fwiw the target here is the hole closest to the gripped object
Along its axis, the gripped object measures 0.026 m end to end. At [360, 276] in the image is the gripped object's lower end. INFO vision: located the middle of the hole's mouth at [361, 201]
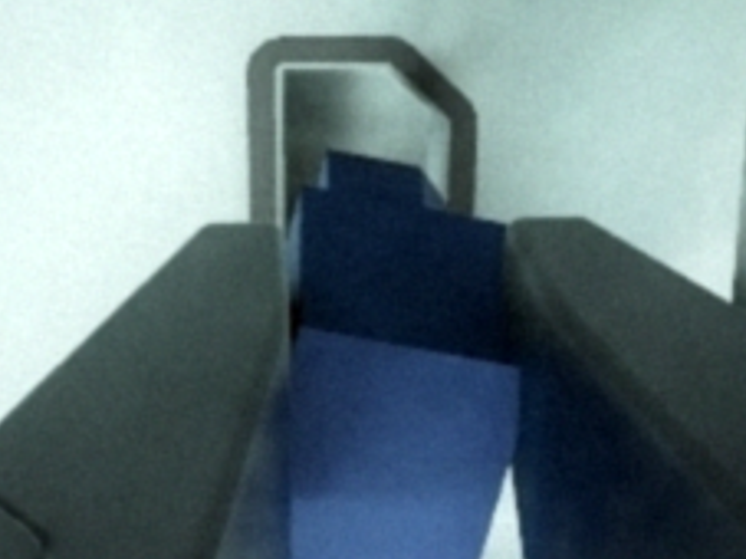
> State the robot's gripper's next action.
Shift the gripped object 2.6 mm toward the viewer. Then slide it straight in.
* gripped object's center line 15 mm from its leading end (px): [366, 403]
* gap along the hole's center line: 5.5 mm
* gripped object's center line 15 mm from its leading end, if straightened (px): [369, 400]
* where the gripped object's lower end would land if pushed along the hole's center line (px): [358, 237]
